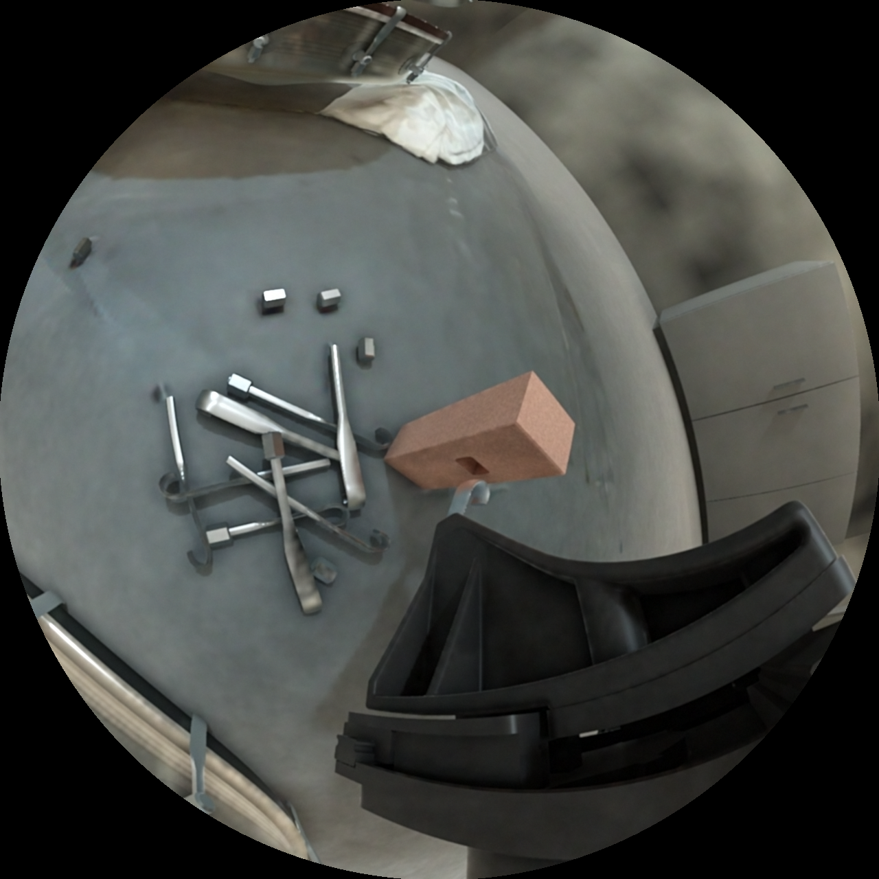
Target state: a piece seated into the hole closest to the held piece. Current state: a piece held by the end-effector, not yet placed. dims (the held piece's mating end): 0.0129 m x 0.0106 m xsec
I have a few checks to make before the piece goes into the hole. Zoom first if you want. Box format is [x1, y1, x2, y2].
[430, 430, 540, 540]
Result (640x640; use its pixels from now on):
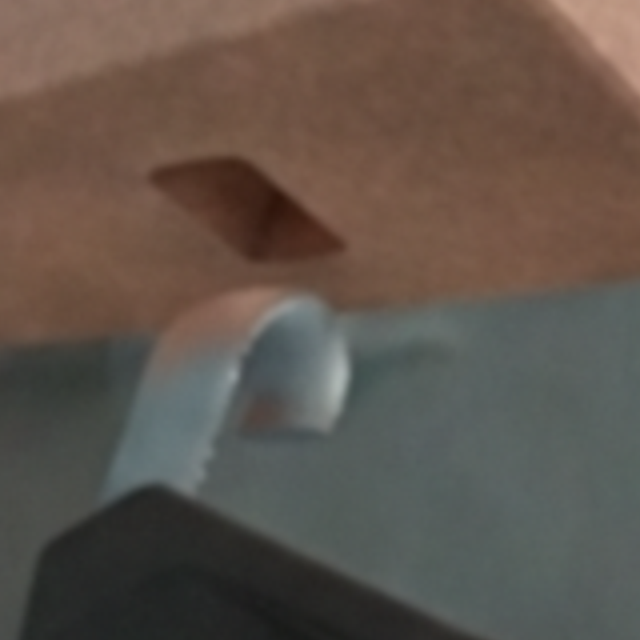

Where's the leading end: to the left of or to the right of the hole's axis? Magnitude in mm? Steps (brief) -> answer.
Leading end at (280, 298), hole at (246, 211)
Gap along the axis ≈ 6.2 mm
Pushed straight in, it lands at (306, 233)
Its miss has a component of 63.9 px right
Scale that way ≈ 12.26 px/mm
Offset = 63.9 / 12.26 = 5.2 mm
Answer: 5.2 mm right

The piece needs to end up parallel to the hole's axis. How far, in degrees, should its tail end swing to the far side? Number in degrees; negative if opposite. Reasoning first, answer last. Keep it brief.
Leading end at (280, 298)
10 mm back along its center line: (239, 409)
If it were straight, that would be at (237, 408)
The difference has a component of 0.3 px to the far side
At about 4.43 px/mm, that's 0.3 / 4.43 = 0.1 mm
Its tail end leans asin(0.1 / 10) = 1° that way, so its leading end points to the near side
Answer: -1
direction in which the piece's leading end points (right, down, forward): [0.37, -0.80, 0.47]
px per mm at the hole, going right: 12.2
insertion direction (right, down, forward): [0.39, -0.79, 0.47]
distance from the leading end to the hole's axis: 5.2 mm
